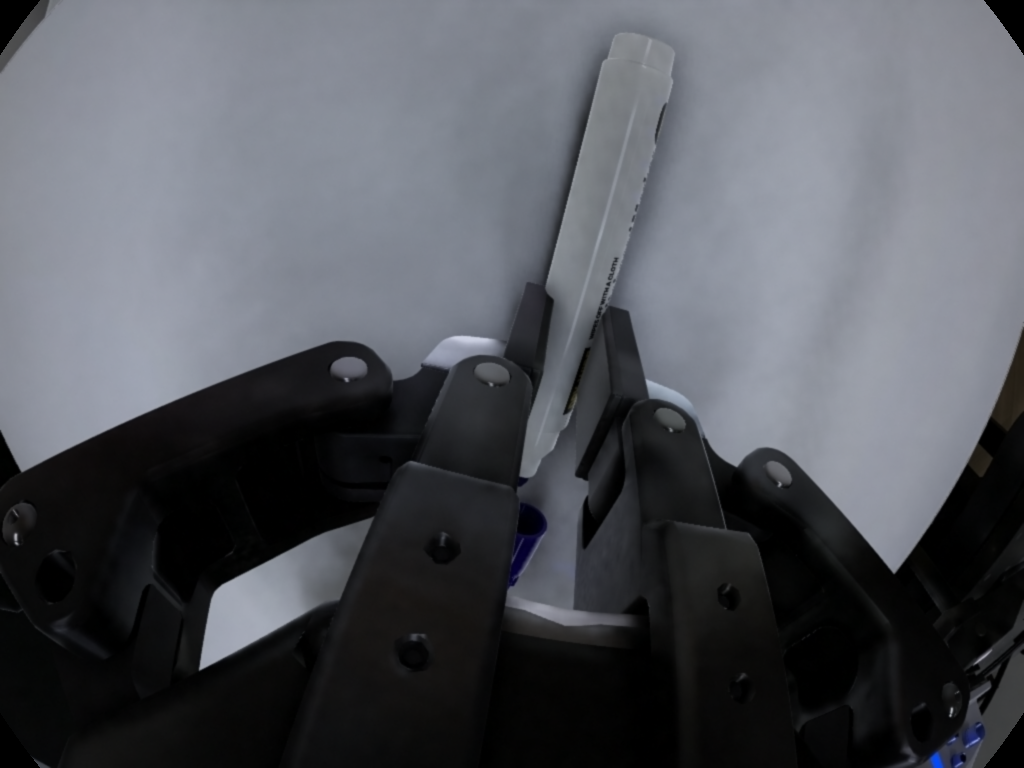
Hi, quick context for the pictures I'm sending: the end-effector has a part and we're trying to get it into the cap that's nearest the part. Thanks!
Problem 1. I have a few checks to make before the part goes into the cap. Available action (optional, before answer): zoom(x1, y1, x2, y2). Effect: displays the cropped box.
zoom(420, 390, 590, 560)
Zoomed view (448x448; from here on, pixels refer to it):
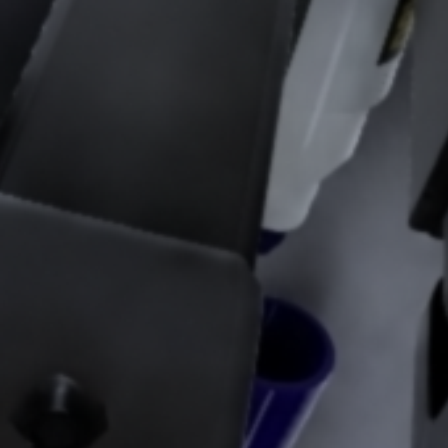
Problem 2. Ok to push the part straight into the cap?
No. Swing the part's tail end 3° right and 5° away from the camera, pivoting on its leading end. Shift the part 5.7 mm right and 3.0 mm towards the camera. Then slide it straight in.
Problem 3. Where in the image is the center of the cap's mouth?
(274, 341)
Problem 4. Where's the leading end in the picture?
(260, 251)
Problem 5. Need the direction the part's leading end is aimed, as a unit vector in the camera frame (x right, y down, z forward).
[-0.20, 0.82, 0.54]
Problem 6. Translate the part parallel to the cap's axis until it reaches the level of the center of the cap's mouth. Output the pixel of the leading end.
(237, 307)
